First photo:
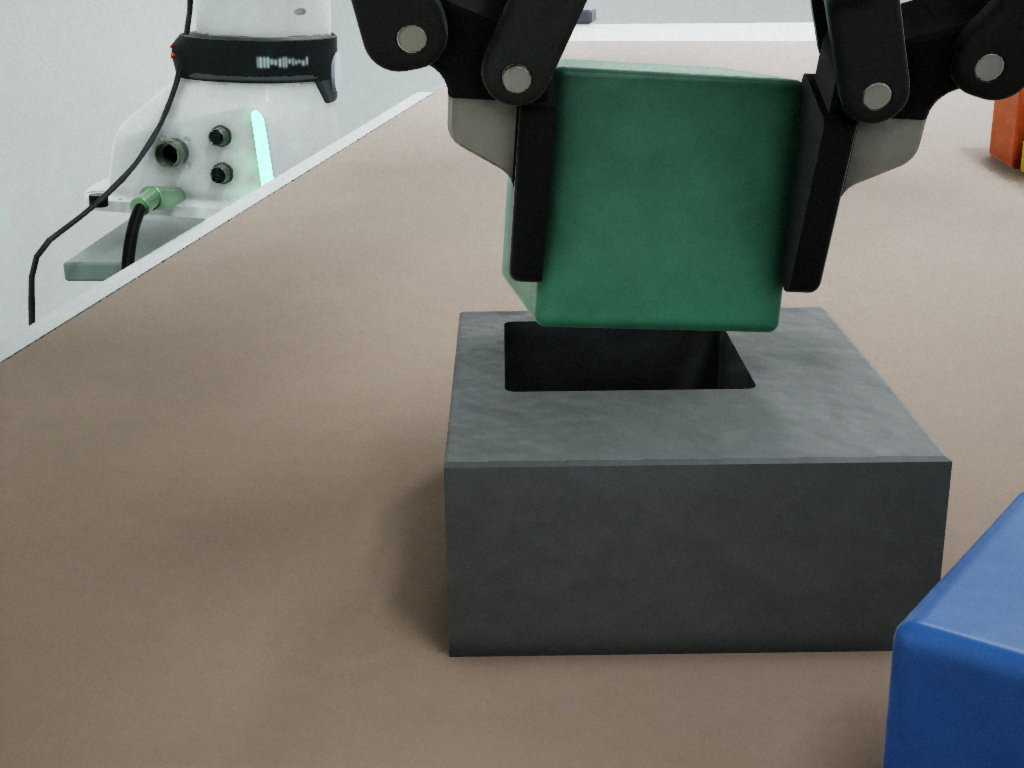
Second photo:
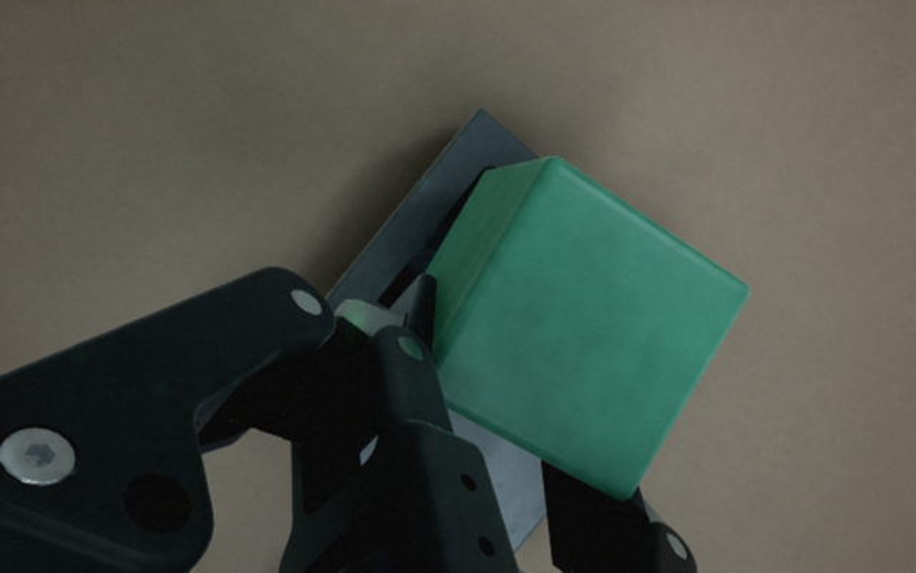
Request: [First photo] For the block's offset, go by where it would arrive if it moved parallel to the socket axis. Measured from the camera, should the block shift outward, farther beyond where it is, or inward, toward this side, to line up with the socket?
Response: Inward

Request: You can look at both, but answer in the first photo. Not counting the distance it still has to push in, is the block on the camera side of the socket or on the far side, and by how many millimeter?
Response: On the far side, 0.6 mm.

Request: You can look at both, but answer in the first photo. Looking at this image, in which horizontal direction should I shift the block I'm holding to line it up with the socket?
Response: To the left.

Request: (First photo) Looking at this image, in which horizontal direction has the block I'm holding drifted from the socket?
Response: To the right.

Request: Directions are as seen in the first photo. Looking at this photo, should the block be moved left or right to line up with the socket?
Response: It should be moved left.

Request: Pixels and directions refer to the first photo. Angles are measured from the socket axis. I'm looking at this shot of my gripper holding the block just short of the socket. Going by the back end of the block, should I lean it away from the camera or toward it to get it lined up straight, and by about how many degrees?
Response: Toward the camera, 3.7°

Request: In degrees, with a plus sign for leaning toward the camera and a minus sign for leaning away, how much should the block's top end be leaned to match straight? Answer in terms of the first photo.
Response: +3.7°

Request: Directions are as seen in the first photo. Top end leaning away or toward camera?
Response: away

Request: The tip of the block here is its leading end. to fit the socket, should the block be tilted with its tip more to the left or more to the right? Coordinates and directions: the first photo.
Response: right

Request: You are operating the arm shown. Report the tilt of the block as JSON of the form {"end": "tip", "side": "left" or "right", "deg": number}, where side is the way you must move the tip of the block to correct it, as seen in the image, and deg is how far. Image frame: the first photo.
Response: {"end": "tip", "side": "right", "deg": 3.7}
